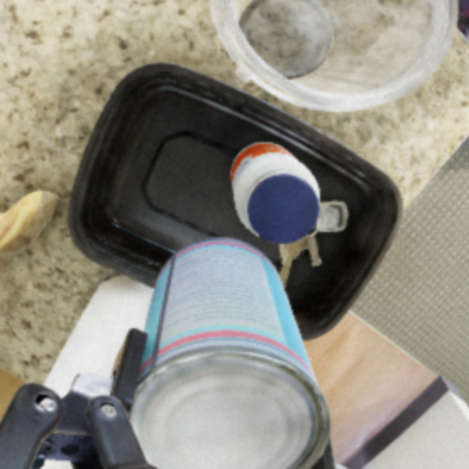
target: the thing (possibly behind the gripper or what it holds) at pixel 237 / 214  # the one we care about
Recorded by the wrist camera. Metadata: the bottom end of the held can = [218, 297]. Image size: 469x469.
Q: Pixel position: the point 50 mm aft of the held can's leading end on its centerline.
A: [220, 344]
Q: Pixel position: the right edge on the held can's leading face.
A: [281, 291]
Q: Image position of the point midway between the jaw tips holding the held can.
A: [224, 372]
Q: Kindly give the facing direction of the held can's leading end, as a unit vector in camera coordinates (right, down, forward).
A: [-0.09, -0.50, 0.86]
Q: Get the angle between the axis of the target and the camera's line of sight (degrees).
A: 16°
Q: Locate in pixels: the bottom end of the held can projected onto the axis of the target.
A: [244, 251]
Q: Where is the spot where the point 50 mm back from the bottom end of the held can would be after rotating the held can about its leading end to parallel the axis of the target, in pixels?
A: [219, 345]
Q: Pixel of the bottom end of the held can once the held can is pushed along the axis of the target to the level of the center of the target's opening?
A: [217, 251]
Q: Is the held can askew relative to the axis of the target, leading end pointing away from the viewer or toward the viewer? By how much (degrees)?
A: away, 1°
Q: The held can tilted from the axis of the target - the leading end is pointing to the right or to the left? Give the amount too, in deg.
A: 0°
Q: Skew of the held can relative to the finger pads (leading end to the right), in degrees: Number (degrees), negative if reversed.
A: 0
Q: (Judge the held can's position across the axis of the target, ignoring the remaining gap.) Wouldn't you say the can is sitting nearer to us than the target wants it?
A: No
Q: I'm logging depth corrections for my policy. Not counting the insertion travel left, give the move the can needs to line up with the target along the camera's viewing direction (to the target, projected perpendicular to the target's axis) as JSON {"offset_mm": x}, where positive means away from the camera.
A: {"offset_mm": -26.0}
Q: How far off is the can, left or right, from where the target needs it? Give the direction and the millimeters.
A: 16.5 mm left
